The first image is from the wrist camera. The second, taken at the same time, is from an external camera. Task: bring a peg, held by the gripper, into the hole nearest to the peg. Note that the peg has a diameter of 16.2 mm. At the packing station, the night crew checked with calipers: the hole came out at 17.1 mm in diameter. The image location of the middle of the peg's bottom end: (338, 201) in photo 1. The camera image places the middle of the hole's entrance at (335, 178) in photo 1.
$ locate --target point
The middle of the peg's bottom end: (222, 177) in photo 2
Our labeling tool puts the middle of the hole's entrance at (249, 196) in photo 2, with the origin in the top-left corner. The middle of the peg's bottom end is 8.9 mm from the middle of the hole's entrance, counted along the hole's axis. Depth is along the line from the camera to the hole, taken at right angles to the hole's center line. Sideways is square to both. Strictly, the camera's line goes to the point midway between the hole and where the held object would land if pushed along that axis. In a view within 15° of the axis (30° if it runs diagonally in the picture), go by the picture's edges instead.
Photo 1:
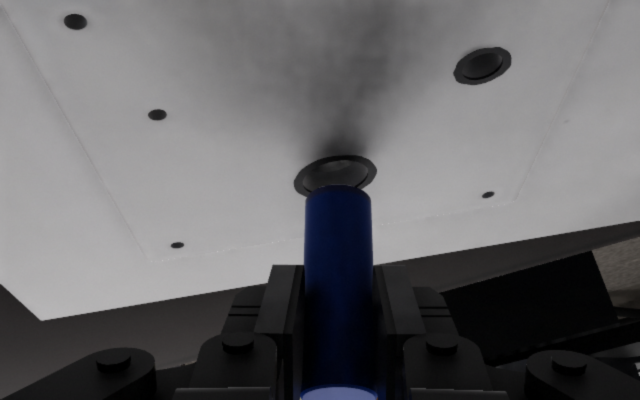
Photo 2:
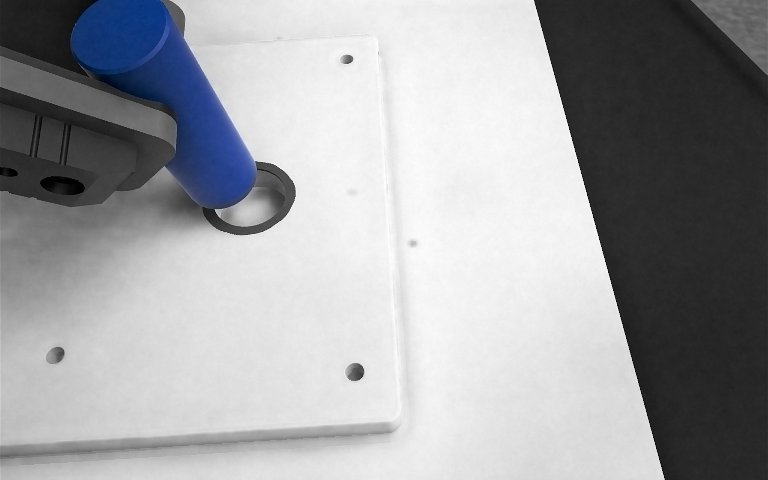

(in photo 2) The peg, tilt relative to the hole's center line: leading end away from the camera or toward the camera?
Away

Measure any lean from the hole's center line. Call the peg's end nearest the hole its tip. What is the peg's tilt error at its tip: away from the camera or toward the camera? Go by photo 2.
The tip is off by 8° away from the camera.

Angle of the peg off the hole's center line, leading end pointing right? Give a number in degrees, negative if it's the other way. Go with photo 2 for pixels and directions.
+8

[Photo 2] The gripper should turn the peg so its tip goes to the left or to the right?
So the tip goes to the left.

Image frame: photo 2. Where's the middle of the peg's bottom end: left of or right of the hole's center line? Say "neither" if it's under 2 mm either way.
Left

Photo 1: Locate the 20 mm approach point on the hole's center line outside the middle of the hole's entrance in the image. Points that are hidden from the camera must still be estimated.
(350, 248)

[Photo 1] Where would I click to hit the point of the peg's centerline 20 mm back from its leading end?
(338, 274)

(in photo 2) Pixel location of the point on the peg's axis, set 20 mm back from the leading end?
(188, 129)

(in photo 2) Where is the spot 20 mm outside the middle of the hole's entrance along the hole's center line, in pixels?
(229, 139)

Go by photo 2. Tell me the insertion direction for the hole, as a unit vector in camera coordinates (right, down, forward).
[0.04, 0.55, 0.83]

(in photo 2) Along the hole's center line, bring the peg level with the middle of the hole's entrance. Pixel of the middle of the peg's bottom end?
(231, 201)

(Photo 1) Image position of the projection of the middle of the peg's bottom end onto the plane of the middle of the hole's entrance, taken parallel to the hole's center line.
(331, 170)
